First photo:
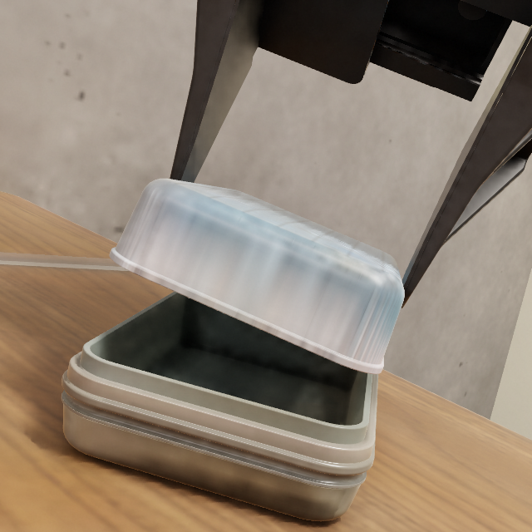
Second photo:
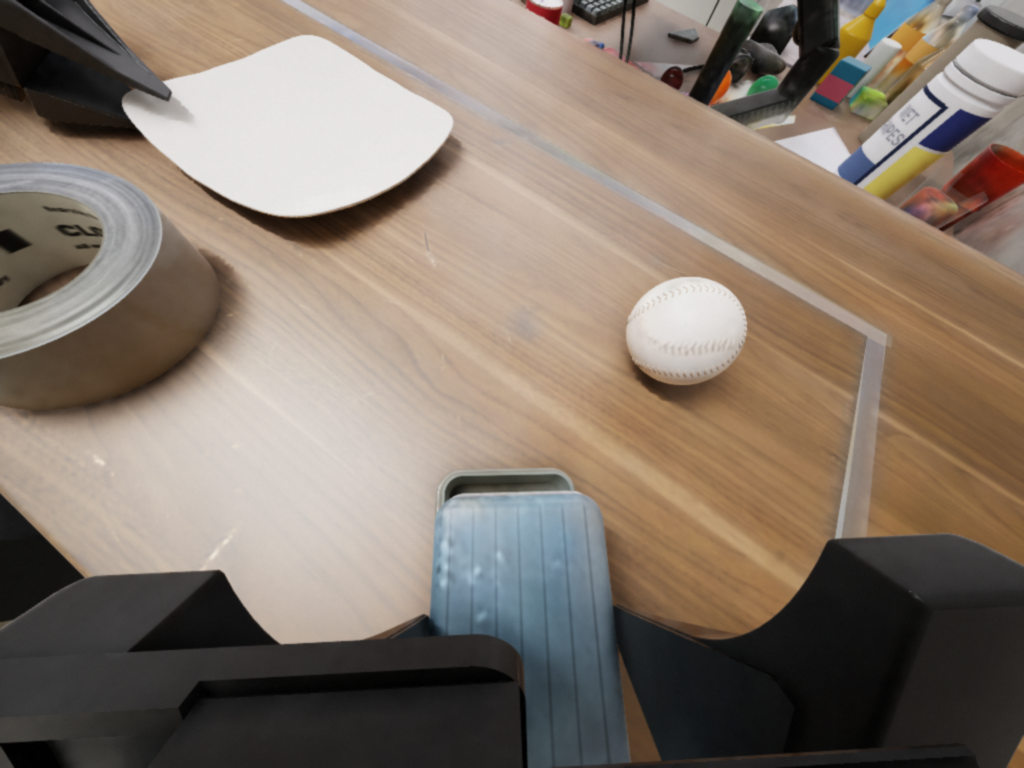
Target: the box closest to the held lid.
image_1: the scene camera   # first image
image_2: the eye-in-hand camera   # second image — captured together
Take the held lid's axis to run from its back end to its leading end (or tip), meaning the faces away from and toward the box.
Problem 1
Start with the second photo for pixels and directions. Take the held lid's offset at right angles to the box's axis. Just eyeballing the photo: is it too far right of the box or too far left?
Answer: It's too far right.
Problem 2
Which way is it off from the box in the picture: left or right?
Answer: Right
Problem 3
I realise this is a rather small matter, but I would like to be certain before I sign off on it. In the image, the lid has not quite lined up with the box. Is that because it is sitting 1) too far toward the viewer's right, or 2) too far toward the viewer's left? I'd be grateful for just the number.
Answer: 1
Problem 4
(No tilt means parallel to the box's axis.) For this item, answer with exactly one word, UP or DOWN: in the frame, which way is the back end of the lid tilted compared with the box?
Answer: DOWN
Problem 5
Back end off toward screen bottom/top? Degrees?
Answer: Toward screen bottom, 4°
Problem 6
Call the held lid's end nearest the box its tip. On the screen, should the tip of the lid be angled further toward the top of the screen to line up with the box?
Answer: No
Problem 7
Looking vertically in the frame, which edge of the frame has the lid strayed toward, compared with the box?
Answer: The bottom edge
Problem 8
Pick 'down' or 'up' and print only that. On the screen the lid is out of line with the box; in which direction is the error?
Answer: down
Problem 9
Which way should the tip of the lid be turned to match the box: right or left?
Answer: Left
